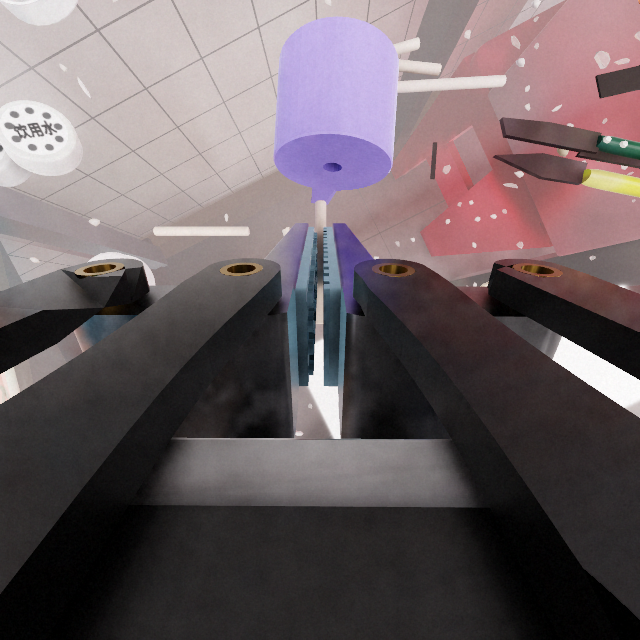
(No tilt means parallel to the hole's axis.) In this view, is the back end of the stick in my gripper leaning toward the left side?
No
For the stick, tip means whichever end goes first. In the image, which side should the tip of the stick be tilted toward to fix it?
Right
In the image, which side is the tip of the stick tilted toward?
Left
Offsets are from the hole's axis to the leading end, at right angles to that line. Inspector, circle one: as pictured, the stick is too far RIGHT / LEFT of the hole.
Left
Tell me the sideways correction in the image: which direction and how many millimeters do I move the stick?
Right, 3.6 mm
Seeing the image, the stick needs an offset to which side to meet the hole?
The right
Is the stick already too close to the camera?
No
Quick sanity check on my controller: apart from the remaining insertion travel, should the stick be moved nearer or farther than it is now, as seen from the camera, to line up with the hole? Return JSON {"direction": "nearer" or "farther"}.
{"direction": "nearer"}
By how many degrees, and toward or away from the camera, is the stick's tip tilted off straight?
2 degrees, away from the camera.
